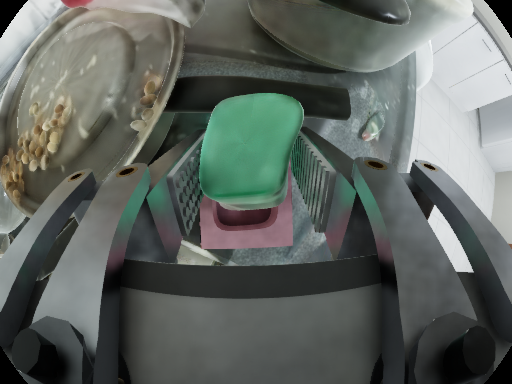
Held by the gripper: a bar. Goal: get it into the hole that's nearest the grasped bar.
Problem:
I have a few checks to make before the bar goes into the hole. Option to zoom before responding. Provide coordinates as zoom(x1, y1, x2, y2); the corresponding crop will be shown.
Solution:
zoom(160, 70, 370, 280)
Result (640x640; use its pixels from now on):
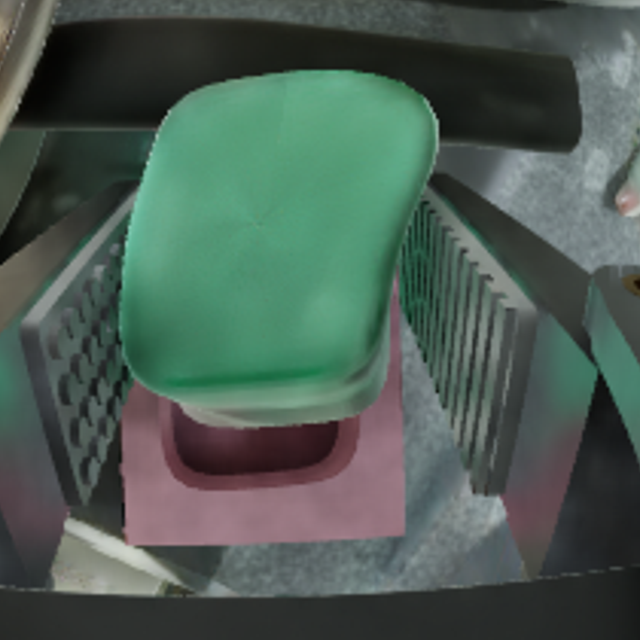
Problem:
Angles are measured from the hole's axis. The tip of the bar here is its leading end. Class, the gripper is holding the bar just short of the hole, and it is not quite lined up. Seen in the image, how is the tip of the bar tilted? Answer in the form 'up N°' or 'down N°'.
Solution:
down 4°
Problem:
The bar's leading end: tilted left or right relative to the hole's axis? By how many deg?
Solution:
right, 5°
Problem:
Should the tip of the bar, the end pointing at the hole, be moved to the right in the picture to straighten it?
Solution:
No
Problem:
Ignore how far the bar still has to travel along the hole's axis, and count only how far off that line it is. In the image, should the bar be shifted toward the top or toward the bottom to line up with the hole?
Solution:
Toward the bottom
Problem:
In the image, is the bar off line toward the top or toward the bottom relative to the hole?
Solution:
Toward the top
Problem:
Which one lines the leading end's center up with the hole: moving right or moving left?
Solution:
left
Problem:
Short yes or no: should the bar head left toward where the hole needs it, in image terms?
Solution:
Yes
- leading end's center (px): [280, 299]
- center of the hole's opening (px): [261, 371]
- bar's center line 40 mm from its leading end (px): [276, 227]
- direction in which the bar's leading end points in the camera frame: [-0.01, 0.11, 0.99]
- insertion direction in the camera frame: [-0.10, 0.04, 0.99]
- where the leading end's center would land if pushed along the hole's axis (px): [273, 313]
